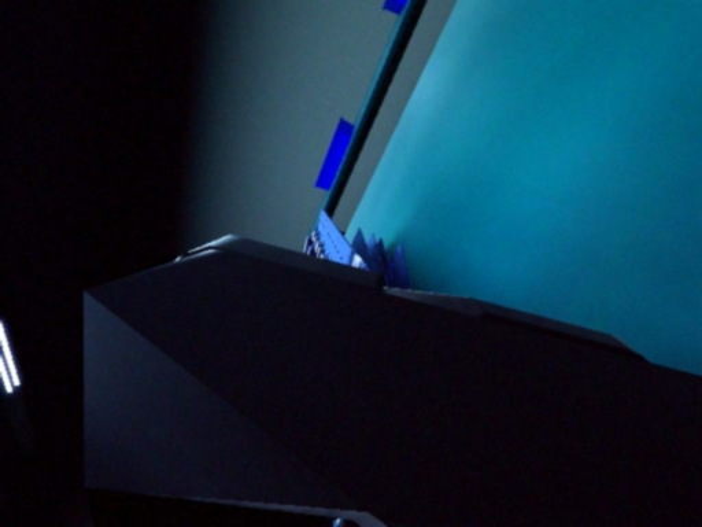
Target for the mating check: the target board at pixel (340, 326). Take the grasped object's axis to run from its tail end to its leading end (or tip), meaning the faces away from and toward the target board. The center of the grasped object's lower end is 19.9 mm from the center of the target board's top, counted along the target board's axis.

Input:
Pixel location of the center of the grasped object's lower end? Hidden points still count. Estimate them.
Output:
(320, 303)

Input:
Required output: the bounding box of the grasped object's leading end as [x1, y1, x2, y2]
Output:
[300, 209, 377, 506]

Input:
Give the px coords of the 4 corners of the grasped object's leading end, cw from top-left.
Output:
(323, 209), (377, 279), (313, 506), (300, 310)

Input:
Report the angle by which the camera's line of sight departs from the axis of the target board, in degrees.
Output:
77°

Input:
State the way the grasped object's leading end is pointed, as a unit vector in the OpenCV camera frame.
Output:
[0.95, 0.18, 0.24]

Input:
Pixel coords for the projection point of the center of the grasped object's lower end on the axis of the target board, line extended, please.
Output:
(313, 317)

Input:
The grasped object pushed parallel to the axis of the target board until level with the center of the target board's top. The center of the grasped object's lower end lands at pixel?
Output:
(347, 312)

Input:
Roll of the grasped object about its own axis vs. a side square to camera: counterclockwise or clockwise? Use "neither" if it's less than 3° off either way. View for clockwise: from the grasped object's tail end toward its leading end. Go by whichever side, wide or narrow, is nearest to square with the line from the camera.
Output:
clockwise

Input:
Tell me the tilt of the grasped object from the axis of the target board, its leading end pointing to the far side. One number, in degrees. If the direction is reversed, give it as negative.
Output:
1

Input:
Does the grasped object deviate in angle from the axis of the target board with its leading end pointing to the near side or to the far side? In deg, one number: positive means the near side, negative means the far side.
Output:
-1

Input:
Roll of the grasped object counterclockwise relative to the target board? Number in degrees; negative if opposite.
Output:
5

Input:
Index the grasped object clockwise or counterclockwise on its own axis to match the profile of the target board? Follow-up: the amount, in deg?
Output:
clockwise, 5°

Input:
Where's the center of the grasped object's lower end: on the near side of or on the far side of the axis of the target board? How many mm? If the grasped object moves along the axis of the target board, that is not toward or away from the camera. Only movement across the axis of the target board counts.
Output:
Can't tell exactly from this view: somewhere between 18.0 mm to the near side and 1.0 mm to the near side. I'd look again from closer, or from another side.

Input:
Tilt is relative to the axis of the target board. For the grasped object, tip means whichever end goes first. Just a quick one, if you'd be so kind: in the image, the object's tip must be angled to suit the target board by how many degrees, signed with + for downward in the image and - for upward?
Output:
+10°

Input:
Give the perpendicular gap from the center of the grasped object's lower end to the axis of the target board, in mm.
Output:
12.0 mm
